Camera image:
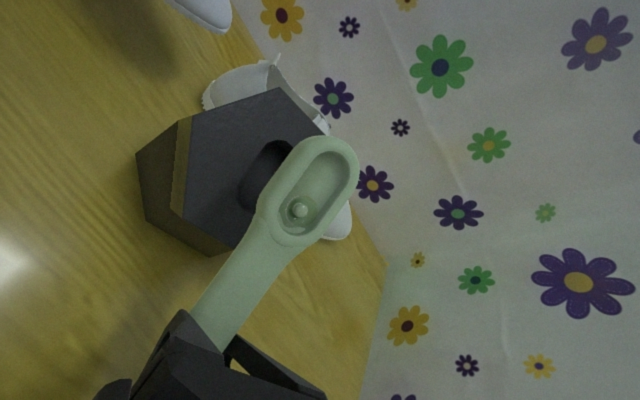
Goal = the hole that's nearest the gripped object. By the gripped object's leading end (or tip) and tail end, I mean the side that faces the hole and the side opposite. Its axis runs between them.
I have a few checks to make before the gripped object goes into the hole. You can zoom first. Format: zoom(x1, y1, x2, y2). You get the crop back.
zoom(190, 50, 390, 250)
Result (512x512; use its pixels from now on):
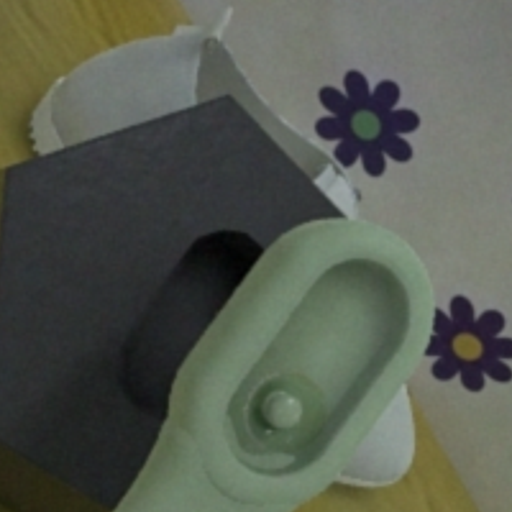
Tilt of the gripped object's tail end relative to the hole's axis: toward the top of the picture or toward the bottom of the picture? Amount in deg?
Down, 5°
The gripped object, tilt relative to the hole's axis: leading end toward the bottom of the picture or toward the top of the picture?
Up
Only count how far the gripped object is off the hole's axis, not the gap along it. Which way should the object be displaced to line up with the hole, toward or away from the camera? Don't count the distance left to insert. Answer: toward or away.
toward
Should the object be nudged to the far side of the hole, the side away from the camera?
No
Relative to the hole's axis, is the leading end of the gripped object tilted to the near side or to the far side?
Far side
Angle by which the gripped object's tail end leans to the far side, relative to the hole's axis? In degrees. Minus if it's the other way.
-13
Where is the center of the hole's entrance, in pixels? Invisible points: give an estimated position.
[202, 325]
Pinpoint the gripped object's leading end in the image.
[264, 340]
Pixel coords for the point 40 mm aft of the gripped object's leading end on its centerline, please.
[317, 369]
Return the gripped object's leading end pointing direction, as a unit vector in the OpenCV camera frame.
[-0.35, -0.20, 0.92]
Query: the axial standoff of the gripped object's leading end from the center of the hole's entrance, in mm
27.7 mm
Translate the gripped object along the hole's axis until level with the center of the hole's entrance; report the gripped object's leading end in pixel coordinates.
[215, 331]
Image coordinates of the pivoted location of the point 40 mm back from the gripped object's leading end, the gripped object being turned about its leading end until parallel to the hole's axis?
[358, 359]
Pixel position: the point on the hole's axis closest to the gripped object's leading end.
[250, 334]
